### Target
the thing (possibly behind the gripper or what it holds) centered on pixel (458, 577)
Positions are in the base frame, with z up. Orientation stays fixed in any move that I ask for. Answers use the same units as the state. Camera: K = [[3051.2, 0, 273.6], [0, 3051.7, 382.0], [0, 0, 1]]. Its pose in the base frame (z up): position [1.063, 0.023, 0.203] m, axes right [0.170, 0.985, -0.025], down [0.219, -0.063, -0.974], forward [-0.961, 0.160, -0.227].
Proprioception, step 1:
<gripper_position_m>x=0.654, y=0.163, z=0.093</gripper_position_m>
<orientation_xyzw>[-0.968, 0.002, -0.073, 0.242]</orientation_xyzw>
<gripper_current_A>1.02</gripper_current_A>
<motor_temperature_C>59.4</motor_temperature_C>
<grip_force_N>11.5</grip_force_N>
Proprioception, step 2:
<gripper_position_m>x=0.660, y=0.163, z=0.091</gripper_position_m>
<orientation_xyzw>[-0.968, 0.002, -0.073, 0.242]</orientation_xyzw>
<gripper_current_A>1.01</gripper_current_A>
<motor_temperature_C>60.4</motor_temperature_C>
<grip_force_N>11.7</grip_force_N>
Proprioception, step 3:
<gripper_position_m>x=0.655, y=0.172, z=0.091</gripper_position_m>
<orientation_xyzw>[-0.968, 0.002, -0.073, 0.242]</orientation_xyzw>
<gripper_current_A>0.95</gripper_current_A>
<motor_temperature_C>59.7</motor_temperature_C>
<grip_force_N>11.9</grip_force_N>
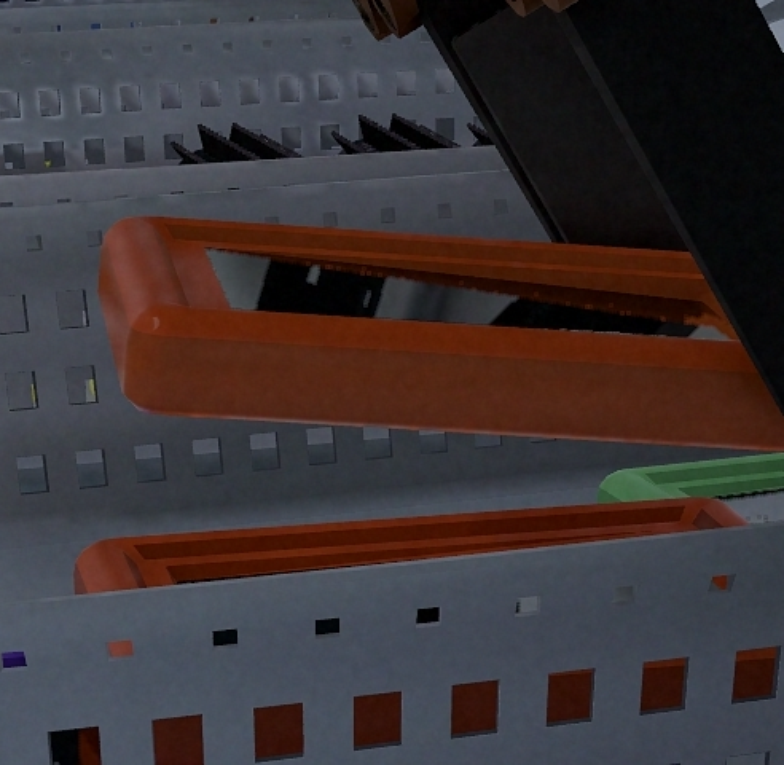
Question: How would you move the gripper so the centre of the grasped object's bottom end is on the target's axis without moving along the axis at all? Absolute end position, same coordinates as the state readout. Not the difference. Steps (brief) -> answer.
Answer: Now at x=0.655, y=0.172, z=0.091
Move by x=0.001, y=-0.003, z=0.000
x: 0.655 + 0.001 = 0.656
y: 0.172 - 0.003 = 0.169
z: 0.091 + 0.000 = 0.091
Final answer: x=0.656, y=0.169, z=0.091
